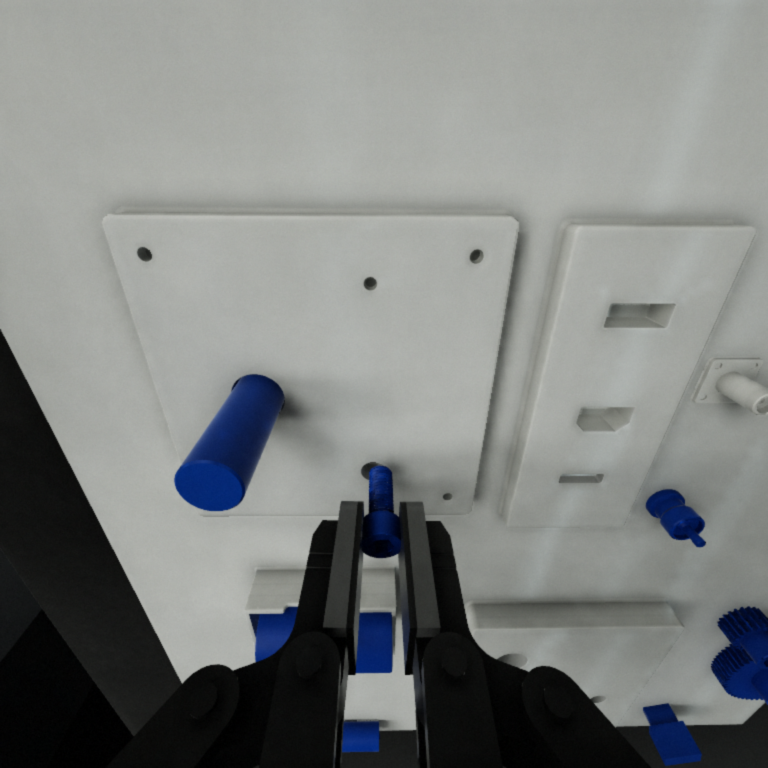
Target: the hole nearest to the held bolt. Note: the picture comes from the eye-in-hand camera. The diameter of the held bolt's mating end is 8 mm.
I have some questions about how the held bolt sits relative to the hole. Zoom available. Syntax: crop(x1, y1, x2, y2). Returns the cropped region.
crop(320, 400, 470, 550)
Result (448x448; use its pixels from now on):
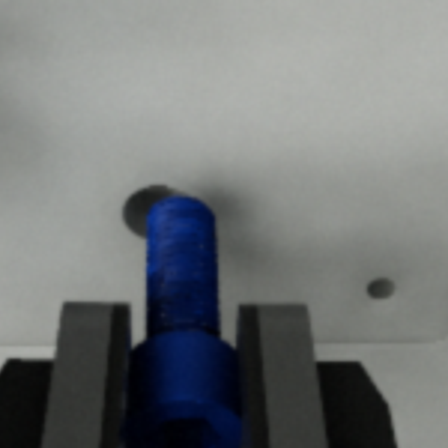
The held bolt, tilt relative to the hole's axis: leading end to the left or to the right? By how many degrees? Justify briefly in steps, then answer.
Leading end at (181, 217)
20 mm back along its center line: (183, 365)
If it were straight, that would be at (183, 352)
The difference has a component of 0.1 px to the right
At about 9.69 px/mm, that's 0.1 / 9.69 = 0.0 mm
Its tail end leans asin(0.0 / 20) = 0° that way
Answer: 0 deg
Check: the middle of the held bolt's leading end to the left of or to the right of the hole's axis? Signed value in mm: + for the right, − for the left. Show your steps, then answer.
Leading end at (181, 217), hole at (159, 214)
Gap along the axis ≈ 5.7 mm
Pushed straight in, it lands at (181, 185)
Its miss has a component of 21.7 px to the right
Scale that way ≈ 8.07 px/mm
Offset = 21.7 / 8.07 = 2.7 mm
Answer: 2.7
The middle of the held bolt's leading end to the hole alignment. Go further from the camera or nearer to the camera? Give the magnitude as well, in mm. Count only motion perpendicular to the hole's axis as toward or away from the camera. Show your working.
Leading end at (181, 217), hole at (159, 214)
Gap along the axis ≈ 5.7 mm
Pushed straight in, it lands at (181, 185)
Its miss has a component of 28.4 px nearer to the camera
Scale that way ≈ 6.22 px/mm
Offset = 28.4 / 6.22 = 4.6 mm
Answer: further, 4.6 mm
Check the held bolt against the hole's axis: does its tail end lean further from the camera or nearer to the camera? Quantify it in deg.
further, 6 deg
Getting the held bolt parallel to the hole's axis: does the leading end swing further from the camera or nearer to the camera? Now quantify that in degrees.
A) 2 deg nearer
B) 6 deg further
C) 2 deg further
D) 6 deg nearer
B
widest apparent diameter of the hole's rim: 71 px
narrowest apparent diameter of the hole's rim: 54 px
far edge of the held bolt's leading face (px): (181, 241)
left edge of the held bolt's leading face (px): (146, 218)
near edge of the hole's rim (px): (159, 186)
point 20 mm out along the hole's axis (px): (157, 340)
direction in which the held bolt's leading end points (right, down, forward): [-0.02, -0.57, 0.82]
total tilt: 6 deg
